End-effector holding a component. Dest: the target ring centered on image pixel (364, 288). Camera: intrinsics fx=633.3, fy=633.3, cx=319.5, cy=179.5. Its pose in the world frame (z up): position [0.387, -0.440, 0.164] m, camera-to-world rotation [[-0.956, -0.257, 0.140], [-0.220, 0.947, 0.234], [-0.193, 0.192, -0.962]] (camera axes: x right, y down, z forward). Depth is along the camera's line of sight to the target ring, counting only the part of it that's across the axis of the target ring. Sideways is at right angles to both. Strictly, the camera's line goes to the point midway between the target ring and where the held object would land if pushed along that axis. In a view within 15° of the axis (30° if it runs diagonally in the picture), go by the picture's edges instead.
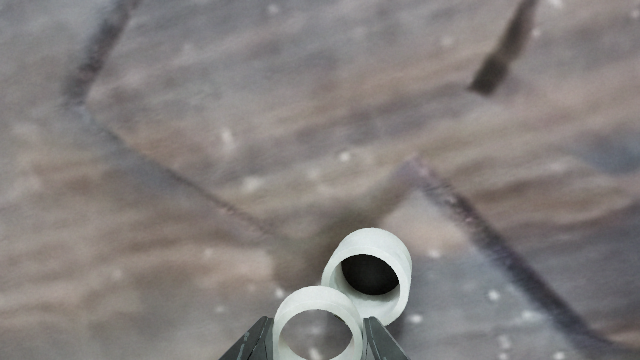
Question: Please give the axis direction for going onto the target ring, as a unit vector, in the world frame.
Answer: [0.00, 0.00, -1.00]
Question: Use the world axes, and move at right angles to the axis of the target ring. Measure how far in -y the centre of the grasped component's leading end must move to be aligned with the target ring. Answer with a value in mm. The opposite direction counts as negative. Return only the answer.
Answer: +11.7
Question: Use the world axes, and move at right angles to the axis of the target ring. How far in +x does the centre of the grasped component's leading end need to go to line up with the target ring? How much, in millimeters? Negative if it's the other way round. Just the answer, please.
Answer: -8.3
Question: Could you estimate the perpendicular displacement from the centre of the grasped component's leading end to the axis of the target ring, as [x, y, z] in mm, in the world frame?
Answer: [-8.3, -11.7, 0.0]
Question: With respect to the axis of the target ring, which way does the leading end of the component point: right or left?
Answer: left
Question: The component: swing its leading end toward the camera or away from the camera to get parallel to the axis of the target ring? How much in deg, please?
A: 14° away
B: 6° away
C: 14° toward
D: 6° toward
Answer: D
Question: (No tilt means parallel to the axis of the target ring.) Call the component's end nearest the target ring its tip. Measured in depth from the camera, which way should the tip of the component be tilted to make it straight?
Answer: Toward the camera
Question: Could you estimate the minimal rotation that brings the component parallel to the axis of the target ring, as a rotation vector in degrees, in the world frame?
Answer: [-4, 9, 0]
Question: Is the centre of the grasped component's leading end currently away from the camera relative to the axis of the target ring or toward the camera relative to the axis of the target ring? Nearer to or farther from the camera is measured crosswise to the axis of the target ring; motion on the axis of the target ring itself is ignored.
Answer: away
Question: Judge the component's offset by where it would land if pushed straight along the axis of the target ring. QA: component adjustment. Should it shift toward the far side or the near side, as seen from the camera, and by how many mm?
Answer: Near side, 12.7 mm
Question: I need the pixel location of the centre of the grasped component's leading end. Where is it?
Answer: [317, 327]
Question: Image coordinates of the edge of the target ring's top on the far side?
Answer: [348, 326]
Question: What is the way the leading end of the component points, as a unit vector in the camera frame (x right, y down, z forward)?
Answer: [0.03, -0.16, 0.99]
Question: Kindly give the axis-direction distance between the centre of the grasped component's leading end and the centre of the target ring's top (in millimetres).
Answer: 3.2 mm
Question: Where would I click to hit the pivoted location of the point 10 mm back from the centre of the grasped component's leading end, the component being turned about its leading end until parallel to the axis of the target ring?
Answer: [309, 346]
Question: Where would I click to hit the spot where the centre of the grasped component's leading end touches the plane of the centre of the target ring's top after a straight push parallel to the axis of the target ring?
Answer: [320, 322]
